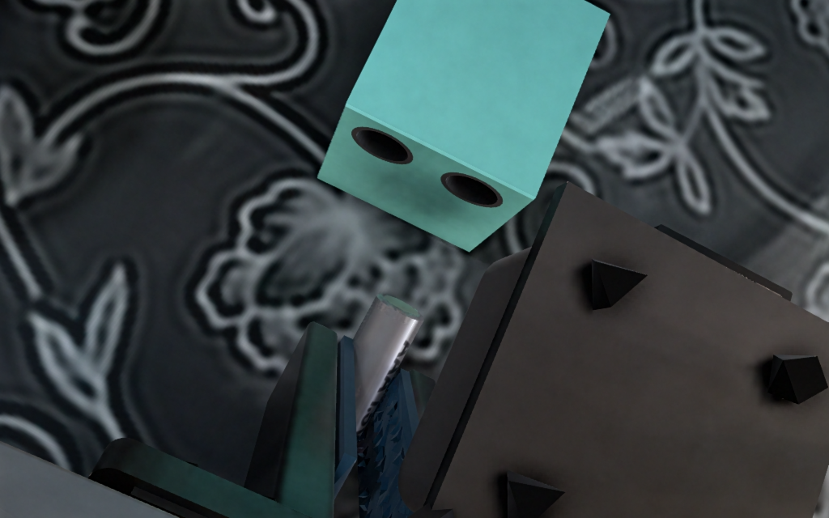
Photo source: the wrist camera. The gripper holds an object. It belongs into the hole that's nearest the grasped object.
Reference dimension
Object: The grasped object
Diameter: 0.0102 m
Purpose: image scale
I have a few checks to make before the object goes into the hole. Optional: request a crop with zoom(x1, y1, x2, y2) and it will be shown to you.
zoom(260, 90, 600, 430)
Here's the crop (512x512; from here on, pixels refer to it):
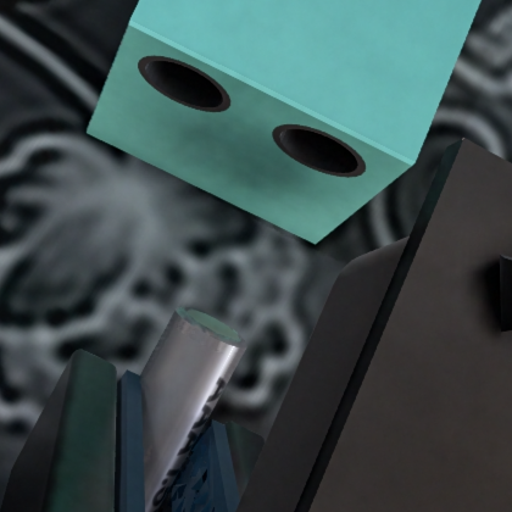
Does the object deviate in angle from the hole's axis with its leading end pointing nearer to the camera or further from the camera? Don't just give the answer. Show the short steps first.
If it were straight, the object would be seen about 76° from end-on
It's seen about 100° from end-on
Its back end leans 100 - 76 = 24° further from the camera, so its leading end points nearer to the camera
Final answer: Nearer
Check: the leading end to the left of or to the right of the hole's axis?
Left
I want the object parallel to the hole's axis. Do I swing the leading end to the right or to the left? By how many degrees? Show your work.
Leading end at (214, 323)
10 mm back along its center line: (177, 390)
If it were straight, that would be at (182, 394)
The difference has a component of 6.8 px to the left
At about 7.89 px/mm, that's 6.8 / 7.89 = 0.9 mm
Its back end leans asin(0.9 / 10) = 5° that way, so its leading end points to the right
Final answer: Left, 5°
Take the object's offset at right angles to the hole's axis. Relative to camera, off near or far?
Near
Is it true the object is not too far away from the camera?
Yes
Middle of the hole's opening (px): (318, 151)
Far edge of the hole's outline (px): (312, 165)
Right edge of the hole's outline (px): (357, 168)
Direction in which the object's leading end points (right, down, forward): [0.47, -0.87, -0.13]
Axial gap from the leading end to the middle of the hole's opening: 28.4 mm
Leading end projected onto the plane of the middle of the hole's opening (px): (297, 133)
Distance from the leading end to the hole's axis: 4.4 mm
